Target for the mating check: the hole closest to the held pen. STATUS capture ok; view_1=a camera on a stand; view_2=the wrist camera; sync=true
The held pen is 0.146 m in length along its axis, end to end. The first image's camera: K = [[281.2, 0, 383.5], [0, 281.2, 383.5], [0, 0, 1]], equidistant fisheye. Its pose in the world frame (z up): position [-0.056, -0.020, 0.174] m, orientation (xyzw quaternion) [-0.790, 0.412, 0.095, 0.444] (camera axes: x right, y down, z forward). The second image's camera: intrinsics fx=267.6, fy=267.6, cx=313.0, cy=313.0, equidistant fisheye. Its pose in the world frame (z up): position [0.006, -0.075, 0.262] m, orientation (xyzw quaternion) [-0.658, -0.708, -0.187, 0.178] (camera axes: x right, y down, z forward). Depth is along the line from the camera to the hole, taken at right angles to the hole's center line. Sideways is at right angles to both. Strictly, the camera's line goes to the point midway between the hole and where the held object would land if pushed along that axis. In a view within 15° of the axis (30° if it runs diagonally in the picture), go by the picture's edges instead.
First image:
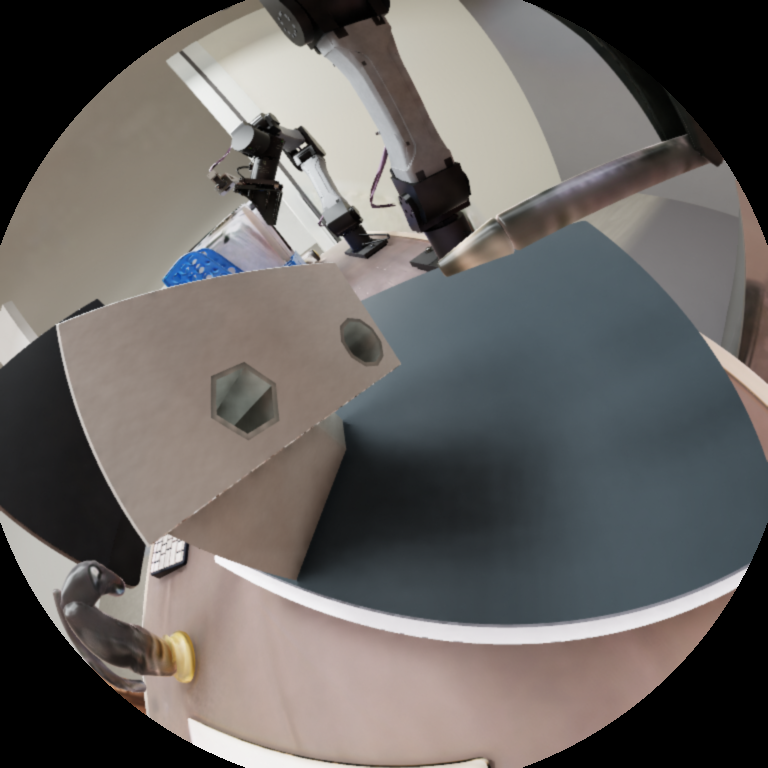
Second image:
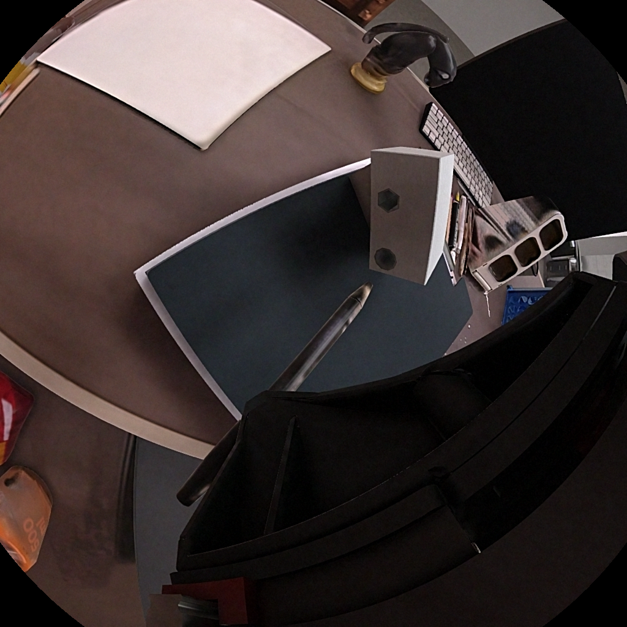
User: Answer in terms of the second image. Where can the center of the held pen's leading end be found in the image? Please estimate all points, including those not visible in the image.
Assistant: [370, 284]
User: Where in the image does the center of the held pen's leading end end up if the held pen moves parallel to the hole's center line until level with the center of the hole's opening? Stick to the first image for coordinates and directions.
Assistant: [360, 331]
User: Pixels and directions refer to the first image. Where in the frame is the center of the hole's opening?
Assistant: [362, 341]
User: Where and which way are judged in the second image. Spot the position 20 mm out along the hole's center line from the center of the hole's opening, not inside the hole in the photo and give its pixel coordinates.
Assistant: [372, 272]
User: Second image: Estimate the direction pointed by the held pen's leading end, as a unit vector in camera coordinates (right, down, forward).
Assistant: [0.60, -0.65, 0.46]
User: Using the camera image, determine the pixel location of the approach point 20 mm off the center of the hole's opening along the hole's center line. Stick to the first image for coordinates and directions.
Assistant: [414, 302]
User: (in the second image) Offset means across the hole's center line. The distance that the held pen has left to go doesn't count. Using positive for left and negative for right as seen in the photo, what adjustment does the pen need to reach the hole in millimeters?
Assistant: +3 mm
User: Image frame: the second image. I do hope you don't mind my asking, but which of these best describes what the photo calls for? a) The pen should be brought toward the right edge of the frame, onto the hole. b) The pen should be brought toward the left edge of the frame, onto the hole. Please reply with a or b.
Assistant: b
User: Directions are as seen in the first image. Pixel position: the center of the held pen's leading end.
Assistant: [441, 270]
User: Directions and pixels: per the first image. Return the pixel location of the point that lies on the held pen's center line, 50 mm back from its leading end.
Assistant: [609, 182]
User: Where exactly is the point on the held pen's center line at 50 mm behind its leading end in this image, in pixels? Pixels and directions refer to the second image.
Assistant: [318, 346]
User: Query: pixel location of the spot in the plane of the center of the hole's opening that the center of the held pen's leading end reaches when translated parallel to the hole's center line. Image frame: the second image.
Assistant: [389, 262]
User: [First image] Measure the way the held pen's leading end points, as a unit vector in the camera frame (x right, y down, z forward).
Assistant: [-0.78, 0.40, 0.47]
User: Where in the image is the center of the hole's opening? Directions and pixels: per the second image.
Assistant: [385, 259]
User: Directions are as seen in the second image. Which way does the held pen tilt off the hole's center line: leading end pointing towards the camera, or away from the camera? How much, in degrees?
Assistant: towards, 10°
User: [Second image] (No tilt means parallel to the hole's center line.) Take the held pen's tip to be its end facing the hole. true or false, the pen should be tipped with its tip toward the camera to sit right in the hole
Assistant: false
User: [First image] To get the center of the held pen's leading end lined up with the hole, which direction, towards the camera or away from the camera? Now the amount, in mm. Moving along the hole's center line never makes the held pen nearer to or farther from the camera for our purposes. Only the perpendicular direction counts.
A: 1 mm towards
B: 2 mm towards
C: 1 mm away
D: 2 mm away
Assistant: B
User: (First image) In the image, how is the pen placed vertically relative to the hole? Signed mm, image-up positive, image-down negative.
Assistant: +3 mm
